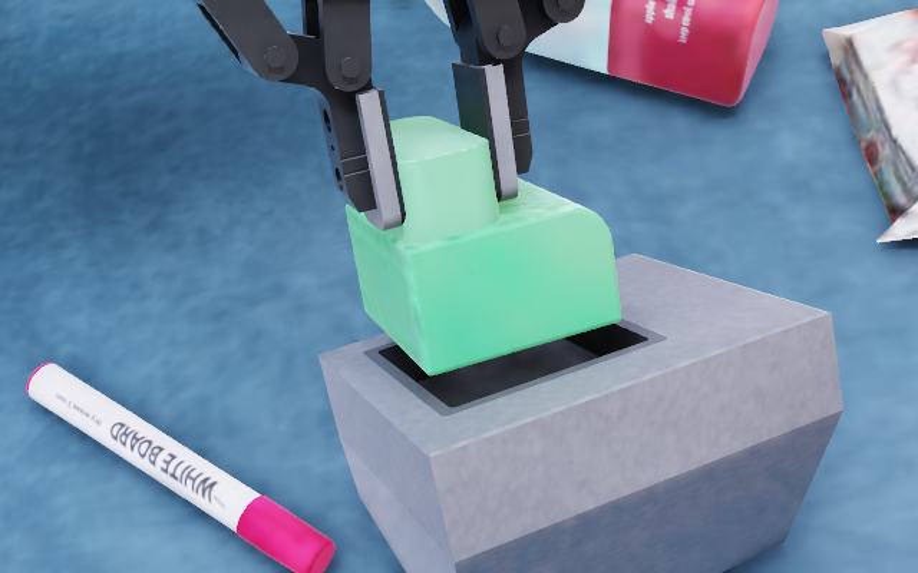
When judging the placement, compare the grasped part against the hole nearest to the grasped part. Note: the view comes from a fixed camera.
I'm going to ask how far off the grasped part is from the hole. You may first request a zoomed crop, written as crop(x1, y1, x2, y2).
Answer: crop(200, 0, 740, 540)
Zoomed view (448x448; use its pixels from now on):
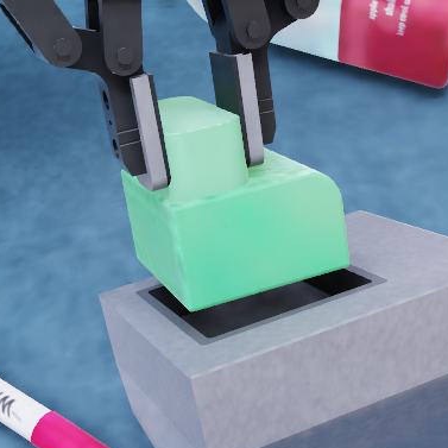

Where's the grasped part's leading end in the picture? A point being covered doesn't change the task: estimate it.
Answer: (238, 263)

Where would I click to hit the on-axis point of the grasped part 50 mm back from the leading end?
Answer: (217, 131)

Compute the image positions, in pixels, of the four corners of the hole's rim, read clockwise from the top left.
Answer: (146, 291), (289, 245), (374, 281), (208, 339)

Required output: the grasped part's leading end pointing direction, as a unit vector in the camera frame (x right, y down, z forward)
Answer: [0.15, 0.93, 0.32]

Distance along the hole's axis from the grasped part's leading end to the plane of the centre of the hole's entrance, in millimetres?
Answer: 9.5 mm

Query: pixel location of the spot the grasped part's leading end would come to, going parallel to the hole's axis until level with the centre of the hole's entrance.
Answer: (243, 287)

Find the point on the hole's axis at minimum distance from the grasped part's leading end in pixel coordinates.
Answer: (248, 262)

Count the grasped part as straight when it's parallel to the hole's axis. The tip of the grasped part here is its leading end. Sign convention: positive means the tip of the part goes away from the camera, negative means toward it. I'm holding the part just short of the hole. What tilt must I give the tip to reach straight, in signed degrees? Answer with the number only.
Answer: -3

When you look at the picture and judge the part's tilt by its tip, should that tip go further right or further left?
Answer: The tip should go further right.

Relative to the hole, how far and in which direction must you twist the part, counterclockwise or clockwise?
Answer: Twist it 2° counterclockwise.

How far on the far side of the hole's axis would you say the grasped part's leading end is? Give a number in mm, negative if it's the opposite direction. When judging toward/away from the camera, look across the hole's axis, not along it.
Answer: 1.8
